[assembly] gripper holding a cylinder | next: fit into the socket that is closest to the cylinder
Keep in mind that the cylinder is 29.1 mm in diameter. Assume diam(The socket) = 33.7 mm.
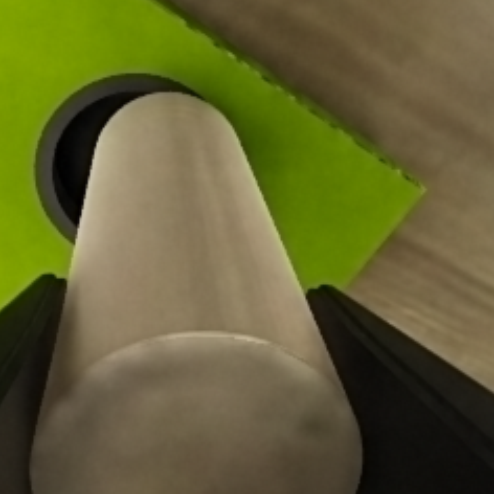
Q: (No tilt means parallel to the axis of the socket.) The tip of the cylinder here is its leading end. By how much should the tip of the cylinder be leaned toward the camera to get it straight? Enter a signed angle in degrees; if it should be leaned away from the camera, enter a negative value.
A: 2°
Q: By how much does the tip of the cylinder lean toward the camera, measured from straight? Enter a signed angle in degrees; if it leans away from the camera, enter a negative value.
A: -2°
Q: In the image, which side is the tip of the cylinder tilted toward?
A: Right
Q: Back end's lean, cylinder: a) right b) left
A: b
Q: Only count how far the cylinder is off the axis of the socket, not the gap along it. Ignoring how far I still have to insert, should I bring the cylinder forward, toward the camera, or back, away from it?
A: I should bring it back.
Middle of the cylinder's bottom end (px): [168, 165]
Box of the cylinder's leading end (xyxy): [94, 91, 242, 234]
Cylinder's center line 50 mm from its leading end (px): [179, 279]
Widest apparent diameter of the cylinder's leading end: 148 px
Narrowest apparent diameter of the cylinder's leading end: 142 px
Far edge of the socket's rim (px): [152, 248]
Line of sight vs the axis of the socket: 19 degrees
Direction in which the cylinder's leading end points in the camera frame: [-0.06, -0.43, 0.90]
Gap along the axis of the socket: 4.4 mm
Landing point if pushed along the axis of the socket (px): [166, 158]
